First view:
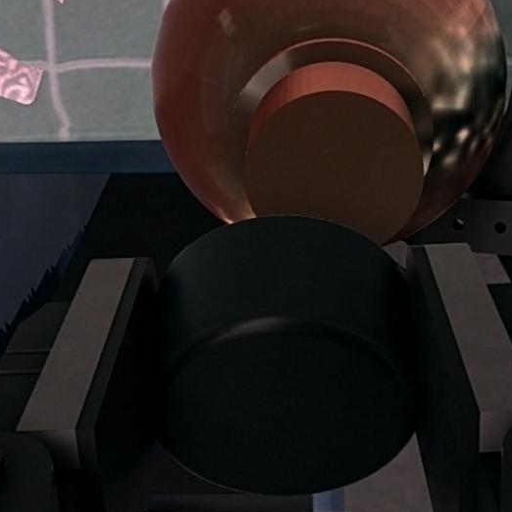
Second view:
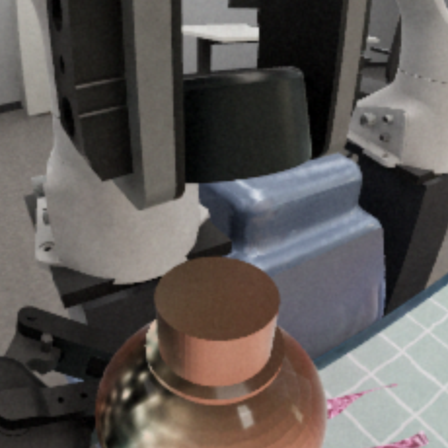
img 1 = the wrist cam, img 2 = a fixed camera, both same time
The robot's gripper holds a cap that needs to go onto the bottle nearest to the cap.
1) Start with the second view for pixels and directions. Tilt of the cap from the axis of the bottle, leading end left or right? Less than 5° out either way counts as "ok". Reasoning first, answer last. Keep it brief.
Leading end at (230, 161)
10 mm back along its center line: (223, 109)
If it were straight, that would be at (232, 110)
The difference has a component of 8.7 px left
At about 5.53 px/mm, that's 8.7 / 5.53 = 1.6 mm
Its back end leans asin(1.6 / 10) = 9° that way, so its leading end points right
Answer: Right
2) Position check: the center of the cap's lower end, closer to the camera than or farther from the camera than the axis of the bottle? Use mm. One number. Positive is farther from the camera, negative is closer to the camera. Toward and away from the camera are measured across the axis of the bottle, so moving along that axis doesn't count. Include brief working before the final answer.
The second view: leading end at (230, 161), bottle at (217, 294)
The first view: leading end at (283, 311), bottle at (334, 176)
Let g be the gap along the axis, d the offset away from the second view's camera, and s the offset to the right in the second view
s ≈ 1.3 mm
In the second view it looks 24.6 mm out along the axis: 0.75 g + 0.67 d - 0.01 s = 24.6
In the first view it looks -7.0 mm across the axis (right is positive): -0.6 d - 0.8 s = -7.0
Solving: g = 23.9 mm, d = 9.9 mm
Answer: +9.9
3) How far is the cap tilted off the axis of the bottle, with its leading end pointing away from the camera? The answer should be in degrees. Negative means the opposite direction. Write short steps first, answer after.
If it were straight, the cap would be seen about 67° from end-on
It's seen about 79° from end-on
Its back end leans 79 - 67 = 12° farther from the camera, so its leading end points closer to the camera
Answer: -12
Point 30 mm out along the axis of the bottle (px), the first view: (340, 278)
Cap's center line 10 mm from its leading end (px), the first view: (284, 374)
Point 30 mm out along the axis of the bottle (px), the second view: (222, 152)
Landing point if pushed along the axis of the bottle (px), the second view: (225, 263)
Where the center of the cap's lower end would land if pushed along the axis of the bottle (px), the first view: (287, 226)
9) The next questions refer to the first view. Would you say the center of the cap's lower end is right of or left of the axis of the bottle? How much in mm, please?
6.6 mm left
